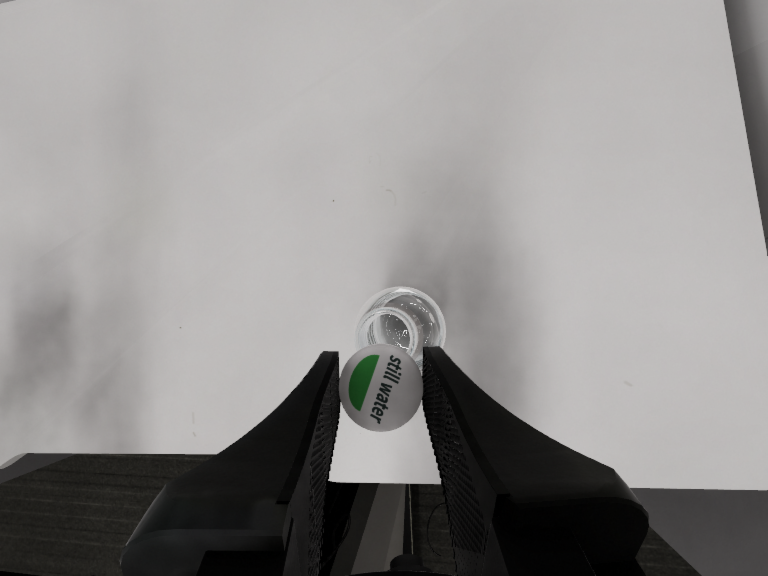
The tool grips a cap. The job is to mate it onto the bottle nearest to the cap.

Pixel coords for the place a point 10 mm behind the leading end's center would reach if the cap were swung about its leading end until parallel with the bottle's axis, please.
[377, 389]

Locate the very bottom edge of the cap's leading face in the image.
[381, 425]

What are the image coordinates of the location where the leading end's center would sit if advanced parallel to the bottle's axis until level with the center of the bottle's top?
[383, 380]

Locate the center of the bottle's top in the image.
[384, 339]

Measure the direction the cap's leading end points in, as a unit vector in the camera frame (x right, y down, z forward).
[-0.01, 0.18, 0.98]

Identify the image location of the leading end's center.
[381, 383]

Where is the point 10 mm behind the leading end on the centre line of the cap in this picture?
[381, 386]

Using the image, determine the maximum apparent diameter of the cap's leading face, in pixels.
82 px

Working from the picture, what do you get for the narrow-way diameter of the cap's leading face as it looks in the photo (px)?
79 px

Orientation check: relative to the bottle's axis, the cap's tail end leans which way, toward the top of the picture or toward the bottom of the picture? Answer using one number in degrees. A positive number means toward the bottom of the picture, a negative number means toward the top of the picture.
-5

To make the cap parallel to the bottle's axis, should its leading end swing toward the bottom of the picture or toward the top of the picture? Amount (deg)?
up, 5°

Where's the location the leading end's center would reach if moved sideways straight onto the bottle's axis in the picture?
[381, 340]

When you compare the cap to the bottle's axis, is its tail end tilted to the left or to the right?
right

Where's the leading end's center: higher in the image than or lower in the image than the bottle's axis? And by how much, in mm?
lower, 17.0 mm

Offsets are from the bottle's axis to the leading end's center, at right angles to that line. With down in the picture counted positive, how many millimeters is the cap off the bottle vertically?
17.0 mm

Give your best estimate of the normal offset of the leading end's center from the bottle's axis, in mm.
17.0 mm
